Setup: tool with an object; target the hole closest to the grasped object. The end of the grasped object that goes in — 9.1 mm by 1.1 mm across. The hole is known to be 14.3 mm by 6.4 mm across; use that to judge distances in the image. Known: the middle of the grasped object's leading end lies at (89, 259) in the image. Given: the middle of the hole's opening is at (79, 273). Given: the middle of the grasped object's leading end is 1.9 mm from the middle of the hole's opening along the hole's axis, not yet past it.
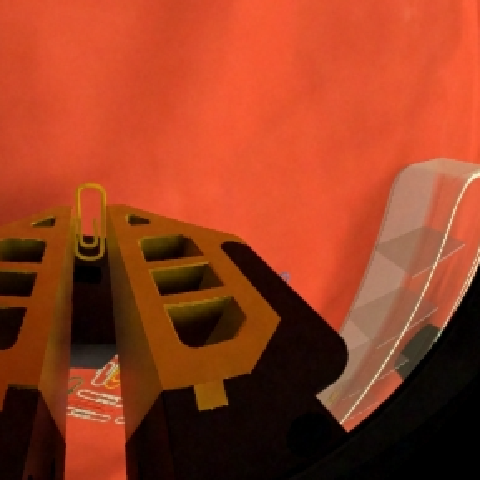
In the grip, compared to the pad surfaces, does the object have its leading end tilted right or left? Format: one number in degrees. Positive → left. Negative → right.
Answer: -1
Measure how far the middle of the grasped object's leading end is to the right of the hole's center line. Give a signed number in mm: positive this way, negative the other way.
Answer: +1.3
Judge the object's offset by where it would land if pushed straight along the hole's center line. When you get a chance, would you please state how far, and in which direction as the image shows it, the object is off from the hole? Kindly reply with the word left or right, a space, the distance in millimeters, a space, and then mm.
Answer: right 1.3 mm
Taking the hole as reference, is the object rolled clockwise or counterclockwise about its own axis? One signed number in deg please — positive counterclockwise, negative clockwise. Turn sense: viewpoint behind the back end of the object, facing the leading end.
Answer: -4
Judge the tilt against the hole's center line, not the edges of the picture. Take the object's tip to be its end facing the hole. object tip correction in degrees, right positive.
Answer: -12
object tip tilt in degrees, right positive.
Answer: 12
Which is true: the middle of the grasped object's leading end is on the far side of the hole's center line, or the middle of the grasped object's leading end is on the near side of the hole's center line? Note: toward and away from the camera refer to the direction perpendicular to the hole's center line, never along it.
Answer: far side
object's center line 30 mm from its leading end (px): (86, 196)
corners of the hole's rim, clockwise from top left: (57, 262), (102, 267), (102, 284), (55, 279)
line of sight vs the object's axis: 32°
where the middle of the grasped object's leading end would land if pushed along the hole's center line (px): (88, 262)
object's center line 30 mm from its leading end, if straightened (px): (111, 197)
